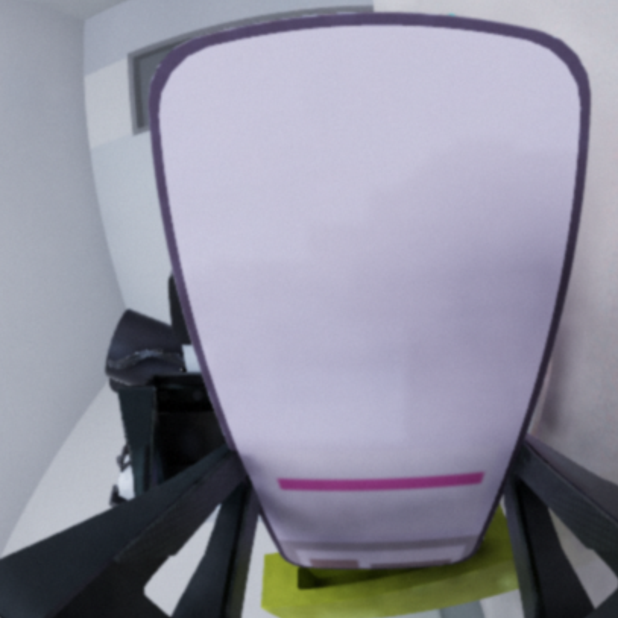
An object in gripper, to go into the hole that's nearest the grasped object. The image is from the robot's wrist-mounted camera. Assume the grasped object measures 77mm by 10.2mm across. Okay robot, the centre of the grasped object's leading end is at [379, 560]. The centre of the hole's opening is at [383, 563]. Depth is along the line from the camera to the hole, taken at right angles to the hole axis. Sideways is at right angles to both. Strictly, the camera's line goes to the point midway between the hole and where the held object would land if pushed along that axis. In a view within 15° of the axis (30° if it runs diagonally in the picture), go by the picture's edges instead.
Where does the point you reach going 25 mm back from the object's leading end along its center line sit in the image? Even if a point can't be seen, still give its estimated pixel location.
[378, 533]
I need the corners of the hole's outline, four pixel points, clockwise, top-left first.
[297, 564], [470, 526], [478, 552], [297, 590]
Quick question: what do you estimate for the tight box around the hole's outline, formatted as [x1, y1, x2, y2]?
[297, 526, 478, 590]
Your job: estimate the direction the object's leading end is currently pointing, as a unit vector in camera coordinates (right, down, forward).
[0.02, 0.86, 0.52]
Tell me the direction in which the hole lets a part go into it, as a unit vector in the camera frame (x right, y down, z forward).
[0.27, 0.82, 0.51]
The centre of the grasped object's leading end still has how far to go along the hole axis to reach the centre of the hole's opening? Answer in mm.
8.2 mm
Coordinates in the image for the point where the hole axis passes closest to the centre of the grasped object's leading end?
[378, 556]
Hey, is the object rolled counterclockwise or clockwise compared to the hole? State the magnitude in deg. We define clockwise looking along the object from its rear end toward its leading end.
Clockwise, 6°
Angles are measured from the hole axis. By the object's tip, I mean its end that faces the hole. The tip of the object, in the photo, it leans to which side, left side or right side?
left
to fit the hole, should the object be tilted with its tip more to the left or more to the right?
right
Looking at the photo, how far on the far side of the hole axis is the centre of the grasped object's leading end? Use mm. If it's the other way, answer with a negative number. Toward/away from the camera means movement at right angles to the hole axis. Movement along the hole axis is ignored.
-1.6
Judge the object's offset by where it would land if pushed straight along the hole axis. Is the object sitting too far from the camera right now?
No
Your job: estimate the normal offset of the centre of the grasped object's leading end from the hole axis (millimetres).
1.7 mm
